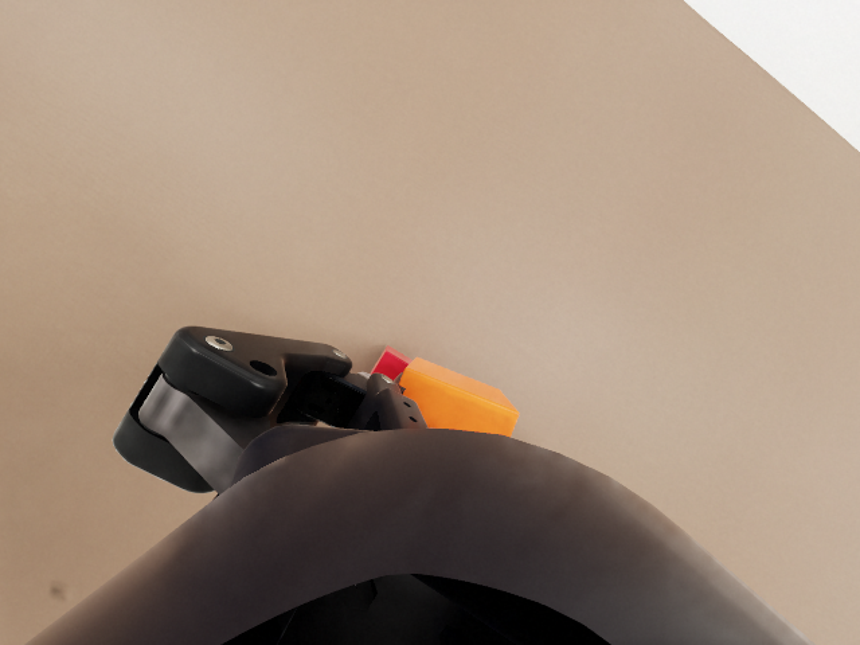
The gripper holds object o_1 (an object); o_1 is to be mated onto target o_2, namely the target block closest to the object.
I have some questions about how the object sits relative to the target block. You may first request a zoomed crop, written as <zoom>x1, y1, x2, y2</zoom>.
<zoom>240, 210, 590, 560</zoom>
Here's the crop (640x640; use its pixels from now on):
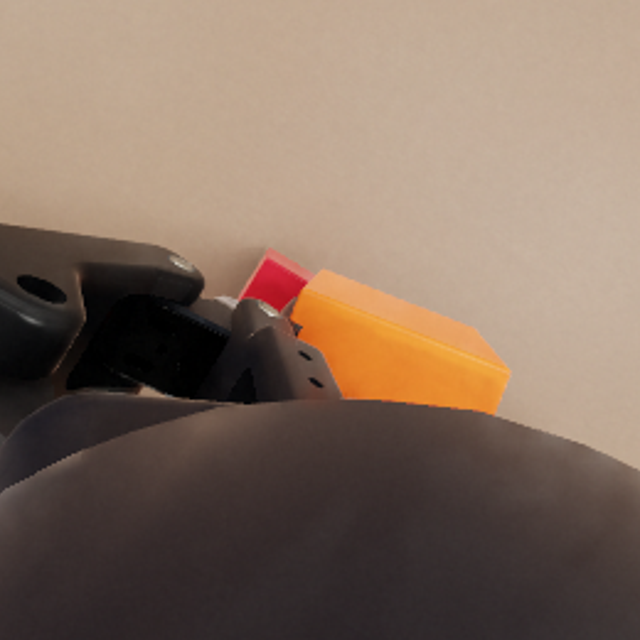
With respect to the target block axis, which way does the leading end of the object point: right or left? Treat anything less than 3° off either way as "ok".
right
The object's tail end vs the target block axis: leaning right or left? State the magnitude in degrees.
left, 9°
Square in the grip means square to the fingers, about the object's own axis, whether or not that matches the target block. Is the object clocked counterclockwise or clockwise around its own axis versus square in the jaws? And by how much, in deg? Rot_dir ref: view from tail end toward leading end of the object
counterclockwise, 11°
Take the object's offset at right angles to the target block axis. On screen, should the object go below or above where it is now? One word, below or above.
above
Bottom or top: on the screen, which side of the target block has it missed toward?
bottom
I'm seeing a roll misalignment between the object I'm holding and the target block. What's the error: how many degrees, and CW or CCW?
10° CCW
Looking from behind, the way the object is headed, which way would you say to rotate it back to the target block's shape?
Clockwise.
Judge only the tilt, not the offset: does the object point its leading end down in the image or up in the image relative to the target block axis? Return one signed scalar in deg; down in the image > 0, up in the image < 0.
0
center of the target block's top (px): [292, 363]
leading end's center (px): [368, 374]
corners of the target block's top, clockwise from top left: [266, 255], [399, 335], [318, 471], [181, 393]
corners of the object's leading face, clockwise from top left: [321, 267], [476, 328], [416, 482], [262, 420]
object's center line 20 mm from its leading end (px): [367, 394]
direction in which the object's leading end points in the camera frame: [0.05, 0.01, 1.00]
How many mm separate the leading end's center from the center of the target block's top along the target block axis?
Unclear when looking along the axis: roughly 0 to 21 mm. A look from the side would help.
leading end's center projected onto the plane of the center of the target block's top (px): [364, 367]
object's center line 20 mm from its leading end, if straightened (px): [379, 394]
